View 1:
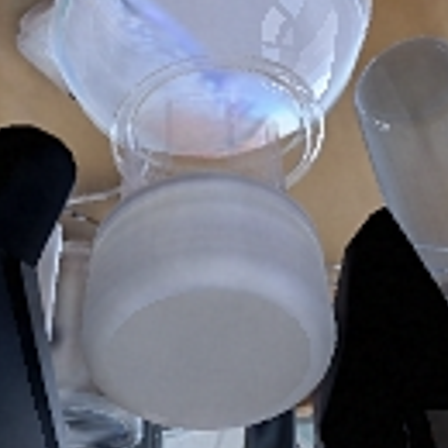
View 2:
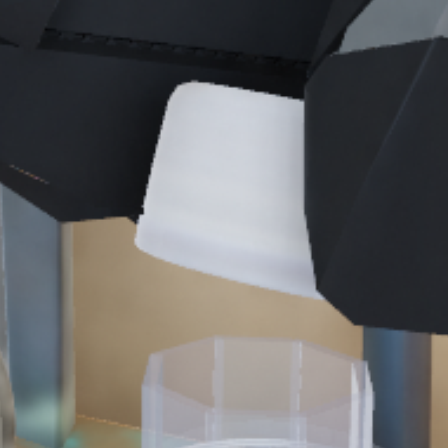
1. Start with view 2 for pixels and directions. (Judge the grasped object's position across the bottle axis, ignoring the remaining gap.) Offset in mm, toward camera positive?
-1.8 mm

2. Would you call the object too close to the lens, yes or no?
No

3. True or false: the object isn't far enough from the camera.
False

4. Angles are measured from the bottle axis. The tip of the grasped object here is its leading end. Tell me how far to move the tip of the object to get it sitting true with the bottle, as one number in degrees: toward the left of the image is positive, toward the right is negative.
-11°

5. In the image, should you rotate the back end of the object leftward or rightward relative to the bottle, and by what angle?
Leftward, 11°

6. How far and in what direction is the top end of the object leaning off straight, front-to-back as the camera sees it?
10° away from the camera

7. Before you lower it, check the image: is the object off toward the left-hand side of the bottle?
No

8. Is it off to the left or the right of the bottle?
right
